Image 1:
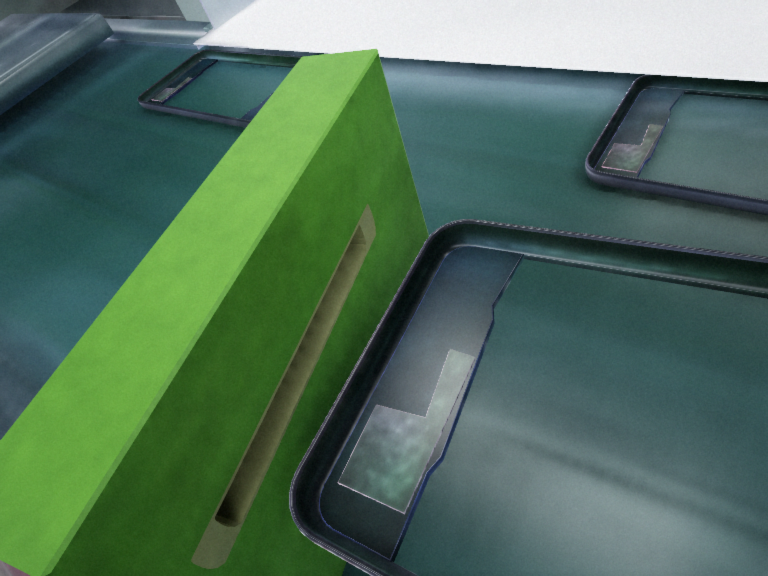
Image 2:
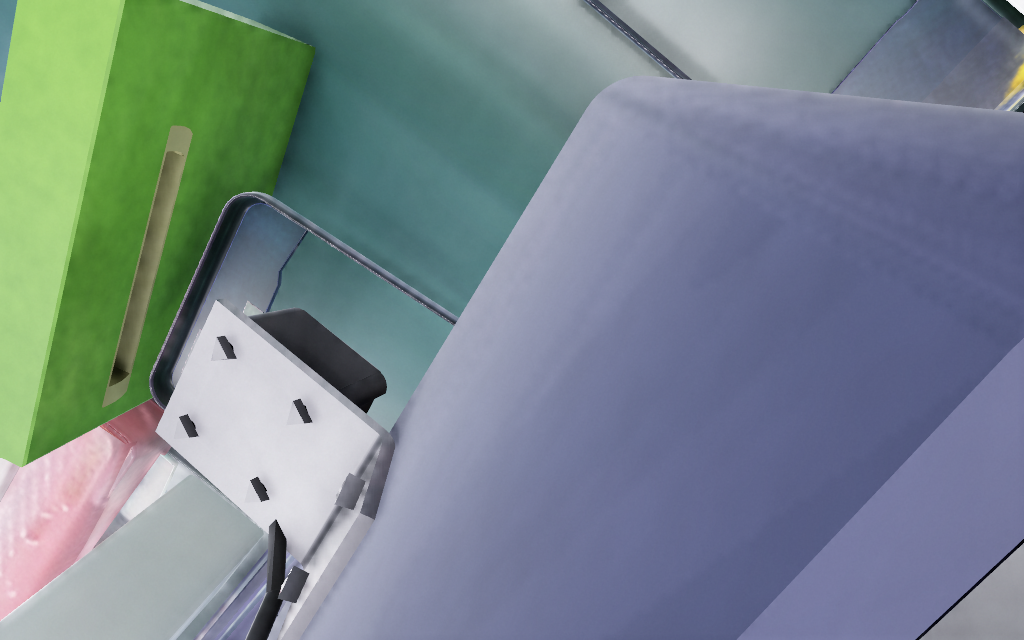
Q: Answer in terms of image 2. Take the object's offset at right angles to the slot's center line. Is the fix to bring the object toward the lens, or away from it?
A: Away from the lens, 4 mm.

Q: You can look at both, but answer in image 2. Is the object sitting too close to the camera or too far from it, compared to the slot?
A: Too close

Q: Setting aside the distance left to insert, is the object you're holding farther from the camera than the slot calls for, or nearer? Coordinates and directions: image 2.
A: Nearer

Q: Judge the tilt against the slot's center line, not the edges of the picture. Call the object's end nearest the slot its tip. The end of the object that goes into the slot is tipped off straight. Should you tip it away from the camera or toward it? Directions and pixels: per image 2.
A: away

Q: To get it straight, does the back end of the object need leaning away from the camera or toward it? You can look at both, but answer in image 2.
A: Toward the camera

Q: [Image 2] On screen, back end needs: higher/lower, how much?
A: Higher, 8°

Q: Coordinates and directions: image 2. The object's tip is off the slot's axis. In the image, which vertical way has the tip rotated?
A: Up

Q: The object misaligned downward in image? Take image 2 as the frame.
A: No
